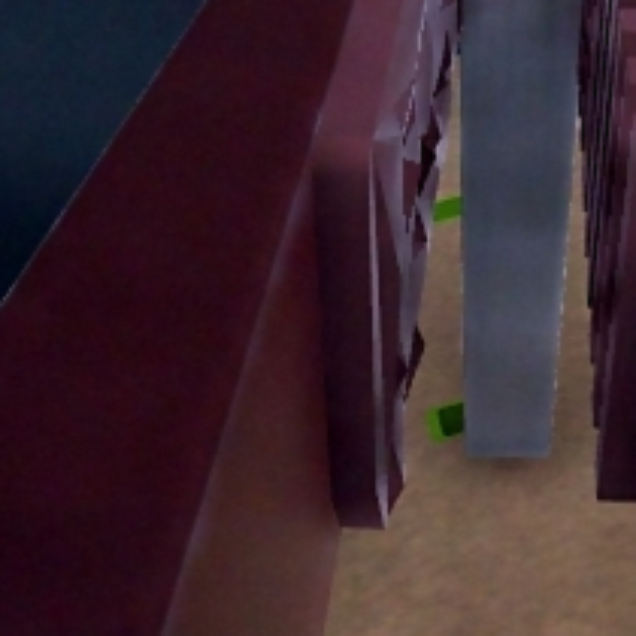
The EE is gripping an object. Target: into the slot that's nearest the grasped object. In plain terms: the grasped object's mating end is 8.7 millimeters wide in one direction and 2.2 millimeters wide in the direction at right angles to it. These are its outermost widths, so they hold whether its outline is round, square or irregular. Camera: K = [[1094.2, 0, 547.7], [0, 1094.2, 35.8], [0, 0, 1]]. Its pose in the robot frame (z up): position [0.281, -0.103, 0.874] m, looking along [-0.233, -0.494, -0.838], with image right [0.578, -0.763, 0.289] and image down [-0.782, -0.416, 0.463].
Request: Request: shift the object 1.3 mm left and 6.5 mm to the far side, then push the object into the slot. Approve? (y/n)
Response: No. Tilt the object's tail end 8 degrees left and 2 degrees to the far side, pivoting on its leading end. Twist it 15 degrees counterclockwise, as seen from its tail end. Then make that move, and guide it straight in.
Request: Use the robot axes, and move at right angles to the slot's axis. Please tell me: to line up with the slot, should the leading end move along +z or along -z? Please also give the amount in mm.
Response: 6.6 mm -z
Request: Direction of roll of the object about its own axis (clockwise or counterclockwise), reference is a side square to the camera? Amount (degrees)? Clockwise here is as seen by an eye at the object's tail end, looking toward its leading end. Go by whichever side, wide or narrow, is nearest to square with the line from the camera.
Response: 2 degrees counterclockwise
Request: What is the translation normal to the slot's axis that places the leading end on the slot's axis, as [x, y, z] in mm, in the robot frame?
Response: [-0.4, 0.4, -6.6]
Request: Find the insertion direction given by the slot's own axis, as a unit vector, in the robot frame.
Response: [-0.73, -0.68, 0.00]
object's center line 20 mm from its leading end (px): (514, 300)
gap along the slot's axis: 1.5 mm
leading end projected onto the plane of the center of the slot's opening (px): (508, 457)
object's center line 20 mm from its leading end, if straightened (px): (481, 298)
